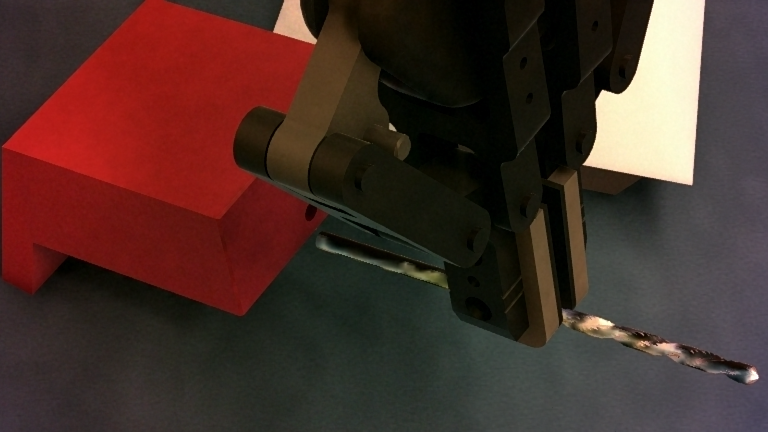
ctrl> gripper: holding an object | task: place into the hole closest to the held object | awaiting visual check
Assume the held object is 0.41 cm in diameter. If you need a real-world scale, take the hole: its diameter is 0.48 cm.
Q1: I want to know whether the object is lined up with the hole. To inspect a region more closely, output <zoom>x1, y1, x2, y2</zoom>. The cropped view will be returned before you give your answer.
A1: <zoom>270, 150, 430, 310</zoom>
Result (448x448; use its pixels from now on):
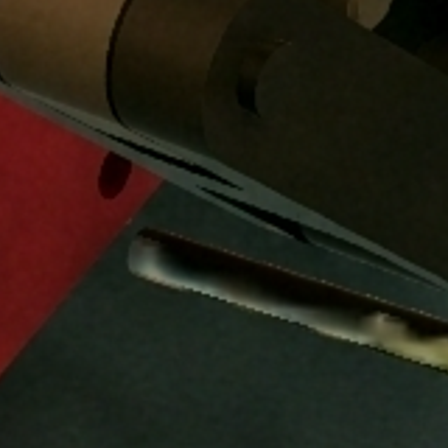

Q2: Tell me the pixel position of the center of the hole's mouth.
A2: [115, 171]

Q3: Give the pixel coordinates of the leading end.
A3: [143, 251]

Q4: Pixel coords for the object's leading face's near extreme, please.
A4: [129, 246]

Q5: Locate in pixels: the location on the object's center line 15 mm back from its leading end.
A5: [293, 298]

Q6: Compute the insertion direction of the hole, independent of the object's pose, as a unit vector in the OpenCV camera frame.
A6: [-0.84, -0.27, 0.46]

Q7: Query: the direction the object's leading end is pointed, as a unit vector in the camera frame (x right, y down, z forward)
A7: [-0.80, -0.25, 0.54]

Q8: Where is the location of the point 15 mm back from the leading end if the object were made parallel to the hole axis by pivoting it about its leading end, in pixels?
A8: [300, 303]

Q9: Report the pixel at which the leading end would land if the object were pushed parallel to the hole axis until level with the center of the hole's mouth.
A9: [104, 238]

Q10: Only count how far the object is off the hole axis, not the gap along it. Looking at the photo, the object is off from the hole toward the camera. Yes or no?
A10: No

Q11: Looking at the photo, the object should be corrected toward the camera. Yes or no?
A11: Yes

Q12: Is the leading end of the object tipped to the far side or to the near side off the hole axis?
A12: Far side

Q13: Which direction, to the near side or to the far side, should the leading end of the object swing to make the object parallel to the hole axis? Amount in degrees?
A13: Near side, 5 degrees
